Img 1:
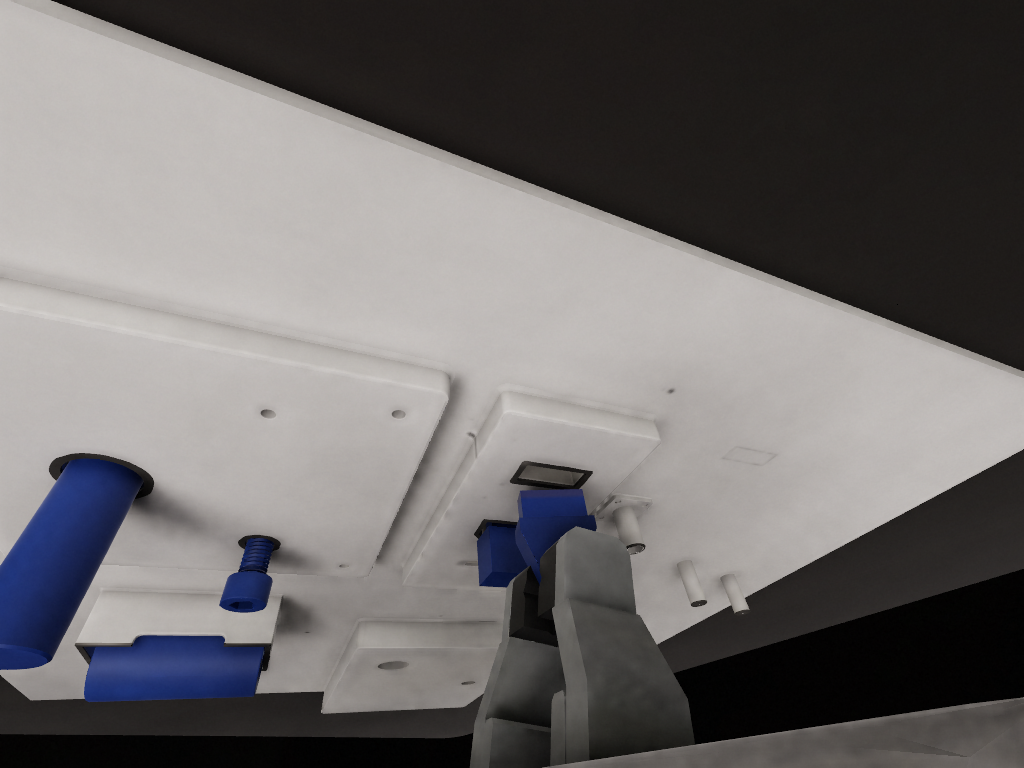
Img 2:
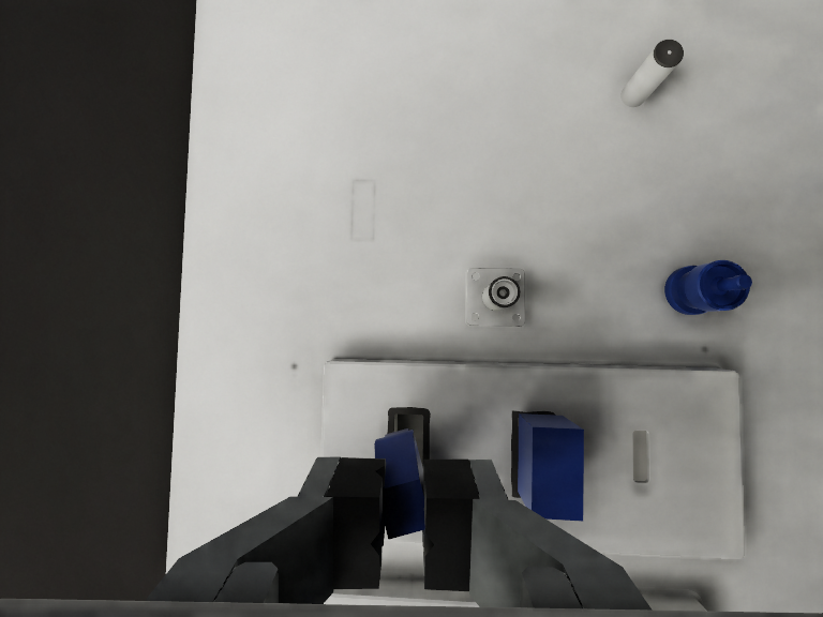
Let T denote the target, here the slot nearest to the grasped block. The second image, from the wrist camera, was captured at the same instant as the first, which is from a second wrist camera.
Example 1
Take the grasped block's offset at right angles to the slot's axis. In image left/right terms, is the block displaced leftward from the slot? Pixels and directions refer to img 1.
Yes
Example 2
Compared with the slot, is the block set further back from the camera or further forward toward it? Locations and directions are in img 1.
Further forward
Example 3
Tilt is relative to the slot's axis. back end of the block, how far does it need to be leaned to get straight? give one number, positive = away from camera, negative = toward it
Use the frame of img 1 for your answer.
-3°
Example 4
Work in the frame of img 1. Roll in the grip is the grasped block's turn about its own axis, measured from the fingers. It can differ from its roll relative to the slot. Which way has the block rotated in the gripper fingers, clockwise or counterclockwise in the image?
Counterclockwise
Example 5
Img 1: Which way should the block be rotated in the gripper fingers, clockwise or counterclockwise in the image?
Clockwise
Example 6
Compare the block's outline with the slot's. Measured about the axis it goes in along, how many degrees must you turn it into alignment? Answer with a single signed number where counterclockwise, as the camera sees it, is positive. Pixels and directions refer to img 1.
-16 degrees
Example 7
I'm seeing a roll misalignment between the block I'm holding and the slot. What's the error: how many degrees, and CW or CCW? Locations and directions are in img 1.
16° CCW
